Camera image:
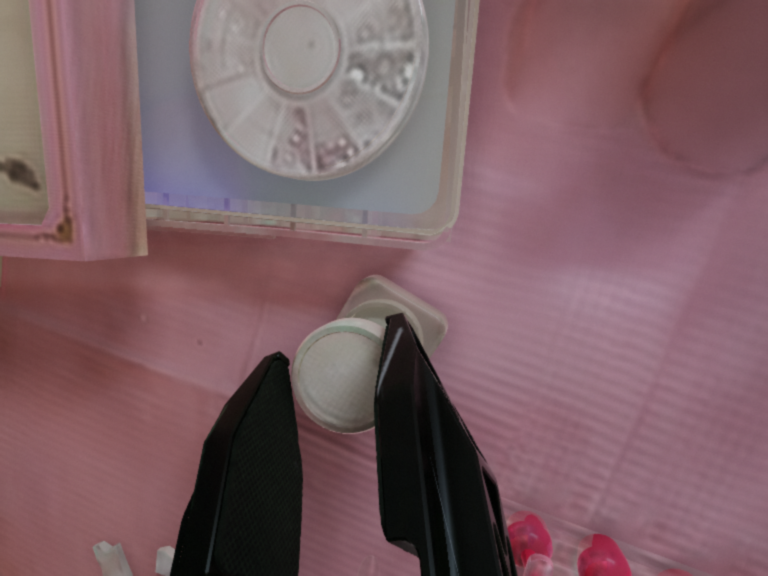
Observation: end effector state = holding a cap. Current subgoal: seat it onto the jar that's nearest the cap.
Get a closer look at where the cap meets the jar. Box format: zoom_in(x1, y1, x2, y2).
zoom_in(260, 300, 440, 480)
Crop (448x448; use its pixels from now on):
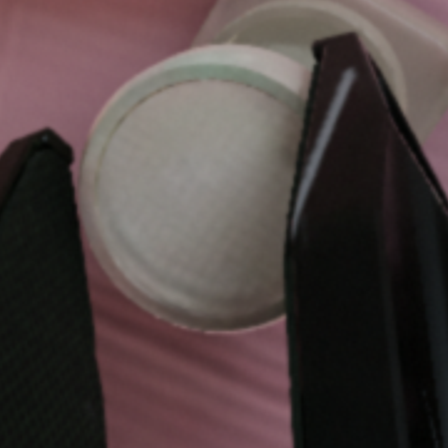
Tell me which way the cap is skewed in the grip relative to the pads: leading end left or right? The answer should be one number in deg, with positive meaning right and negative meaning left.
0
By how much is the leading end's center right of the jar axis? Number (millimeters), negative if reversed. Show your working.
Leading end at (229, 179), jar at (291, 109)
Gap along the axis ≈ 9.6 mm
Pushed straight on, it lands at (254, 152)
Its miss has a component of 36.9 px left
Scale that way ≈ 8.25 px/mm
Offset = 36.9 / 8.25 = 4.5 mm
Final answer: -4.5
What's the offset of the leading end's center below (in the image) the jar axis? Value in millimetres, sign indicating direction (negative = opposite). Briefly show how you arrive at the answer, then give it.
Leading end at (229, 179), jar at (291, 109)
Gap along the axis ≈ 9.6 mm
Pushed straight on, it lands at (254, 152)
Its miss has a component of 45.4 px down in the image
Scale that way ≈ 8.23 px/mm
Offset = 45.4 / 8.23 = 5.5 mm
Final answer: +5.5
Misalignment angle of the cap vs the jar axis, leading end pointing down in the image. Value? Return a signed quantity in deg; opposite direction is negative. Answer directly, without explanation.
+1
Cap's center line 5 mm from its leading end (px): (216, 194)
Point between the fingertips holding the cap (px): (198, 98)
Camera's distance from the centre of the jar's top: 12.7 cm
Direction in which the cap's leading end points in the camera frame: [0.21, -0.13, 0.97]
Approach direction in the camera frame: [0.23, -0.15, 0.96]
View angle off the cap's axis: 25 deg
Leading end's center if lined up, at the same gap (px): (268, 133)
